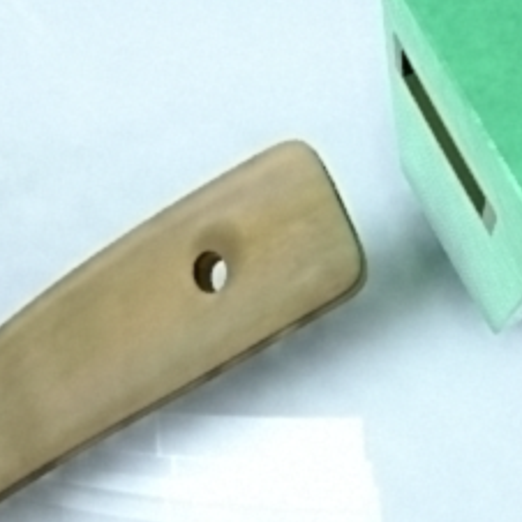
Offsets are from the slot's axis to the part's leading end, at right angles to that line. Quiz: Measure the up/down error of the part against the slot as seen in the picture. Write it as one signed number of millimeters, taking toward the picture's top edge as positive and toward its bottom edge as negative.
-3.2 mm
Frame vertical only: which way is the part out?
Toward the bottom
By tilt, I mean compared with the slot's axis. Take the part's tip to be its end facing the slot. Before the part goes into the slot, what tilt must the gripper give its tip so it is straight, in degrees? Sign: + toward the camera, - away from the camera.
-2°
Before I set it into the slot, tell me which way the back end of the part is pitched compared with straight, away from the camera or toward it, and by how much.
Away from the camera by 2°
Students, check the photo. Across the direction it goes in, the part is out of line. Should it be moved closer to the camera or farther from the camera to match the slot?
Closer
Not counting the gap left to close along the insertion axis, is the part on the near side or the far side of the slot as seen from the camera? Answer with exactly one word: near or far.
far
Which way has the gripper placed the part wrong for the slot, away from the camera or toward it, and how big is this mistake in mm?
Away from the camera, 4.9 mm.
